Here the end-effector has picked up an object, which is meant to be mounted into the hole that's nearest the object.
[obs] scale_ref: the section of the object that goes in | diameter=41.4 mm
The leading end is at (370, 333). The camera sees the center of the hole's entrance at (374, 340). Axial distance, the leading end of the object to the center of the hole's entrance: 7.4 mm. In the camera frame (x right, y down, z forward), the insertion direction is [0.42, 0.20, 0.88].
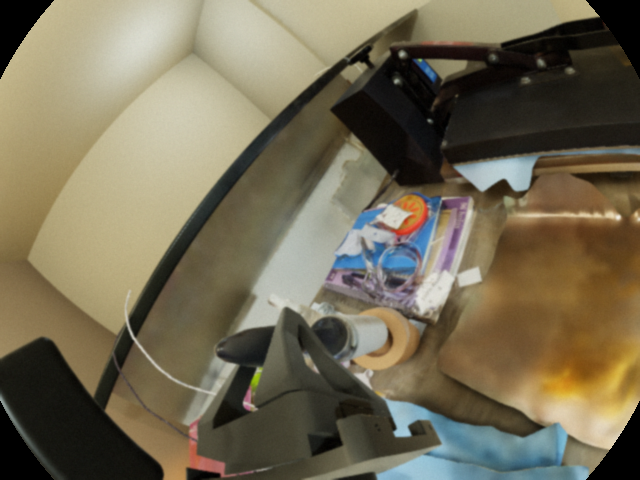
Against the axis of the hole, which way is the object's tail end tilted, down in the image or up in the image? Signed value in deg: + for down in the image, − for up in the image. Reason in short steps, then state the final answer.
Leading end at (370, 333)
50 mm back along its center line: (354, 336)
If it were straight, that would be at (358, 341)
The difference has a component of 5.1 px up in the image
At about 1.02 px/mm, that's 5.1 / 1.02 = 5.0 mm
Its tail end leans asin(5.0 / 50) = 6° that way, so its leading end points down in the image
Final answer: -6
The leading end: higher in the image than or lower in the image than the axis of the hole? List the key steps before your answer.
Leading end at (370, 333), hole at (374, 340)
Gap along the axis ≈ 7.4 mm
Pushed straight in, it lands at (371, 332)
Its miss has a component of 7.8 px up in the image
Scale that way ≈ 0.84 px/mm
Offset = 7.8 / 0.84 = 9.3 mm
Final answer: Higher
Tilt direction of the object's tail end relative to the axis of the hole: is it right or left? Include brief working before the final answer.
Leading end at (370, 333)
50 mm back along its center line: (354, 336)
If it were straight, that would be at (358, 341)
The difference has a component of 3.4 px left
At about 1.02 px/mm, that's 3.4 / 1.02 = 3.3 mm
Its tail end leans asin(3.3 / 50) = 4° that way, so its leading end points right
Final answer: Left
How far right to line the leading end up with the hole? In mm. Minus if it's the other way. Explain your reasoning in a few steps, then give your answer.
Leading end at (370, 333), hole at (374, 340)
Gap along the axis ≈ 7.4 mm
Pushed straight in, it lands at (371, 332)
Its miss has a component of 3.2 px left
Scale that way ≈ 0.84 px/mm
Offset = 3.2 / 0.84 = 3.8 mm
Final answer: 3.8
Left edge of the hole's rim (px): (357, 339)
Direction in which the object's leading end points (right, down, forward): [0.48, 0.29, 0.83]
